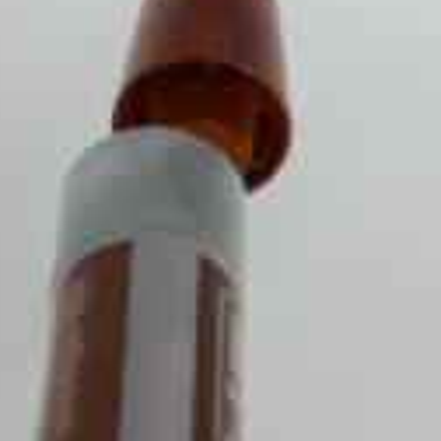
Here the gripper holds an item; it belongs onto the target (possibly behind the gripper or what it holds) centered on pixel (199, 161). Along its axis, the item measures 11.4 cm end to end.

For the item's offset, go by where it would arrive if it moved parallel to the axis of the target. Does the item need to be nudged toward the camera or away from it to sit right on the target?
Away from it
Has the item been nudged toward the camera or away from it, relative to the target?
Toward it
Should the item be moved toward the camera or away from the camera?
away from the camera
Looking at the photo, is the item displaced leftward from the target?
Yes
